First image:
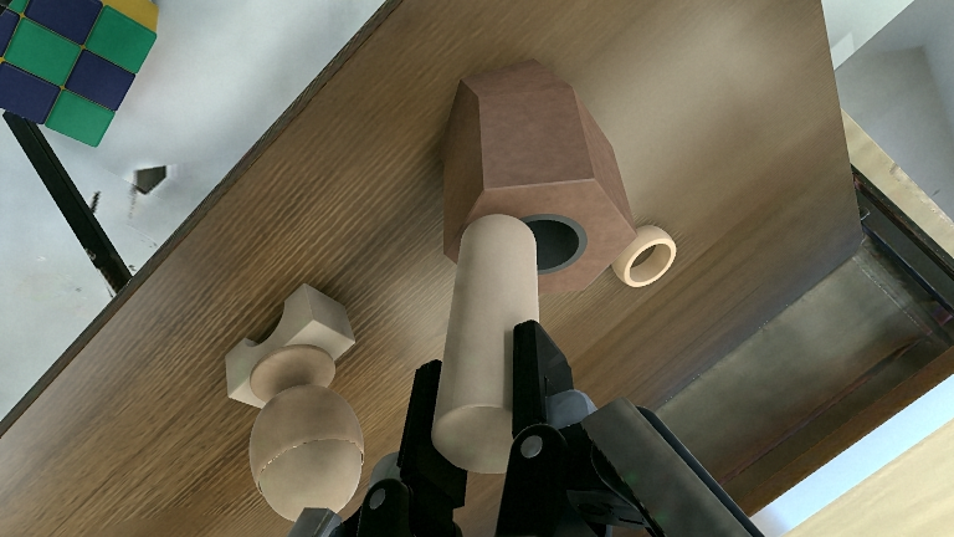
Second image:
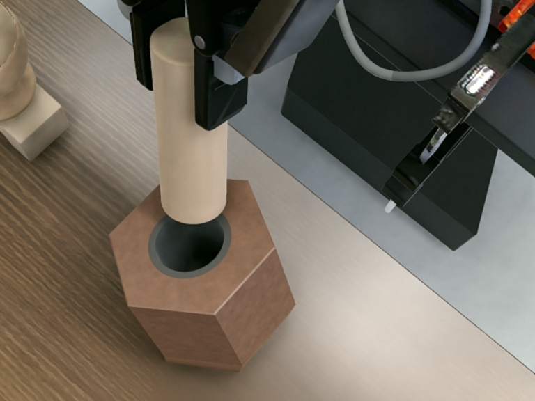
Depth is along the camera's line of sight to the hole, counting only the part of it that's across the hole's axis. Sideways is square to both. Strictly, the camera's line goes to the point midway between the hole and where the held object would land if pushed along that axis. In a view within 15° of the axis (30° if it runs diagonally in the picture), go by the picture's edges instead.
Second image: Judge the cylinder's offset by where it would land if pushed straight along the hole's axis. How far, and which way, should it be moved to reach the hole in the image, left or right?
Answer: 9.7 mm left
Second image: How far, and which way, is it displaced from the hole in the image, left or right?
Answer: 9.7 mm right
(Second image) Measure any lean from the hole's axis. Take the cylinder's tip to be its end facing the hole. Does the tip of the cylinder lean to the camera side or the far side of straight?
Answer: It leans to the camera side, by 2°.
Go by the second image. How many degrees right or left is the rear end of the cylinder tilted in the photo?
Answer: 16° right.
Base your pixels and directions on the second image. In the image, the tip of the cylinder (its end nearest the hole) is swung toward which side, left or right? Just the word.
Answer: left
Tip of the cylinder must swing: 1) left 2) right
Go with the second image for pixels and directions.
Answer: 2
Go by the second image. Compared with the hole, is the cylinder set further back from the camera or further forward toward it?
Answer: Further back
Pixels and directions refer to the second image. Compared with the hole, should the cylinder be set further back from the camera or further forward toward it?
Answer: Further forward
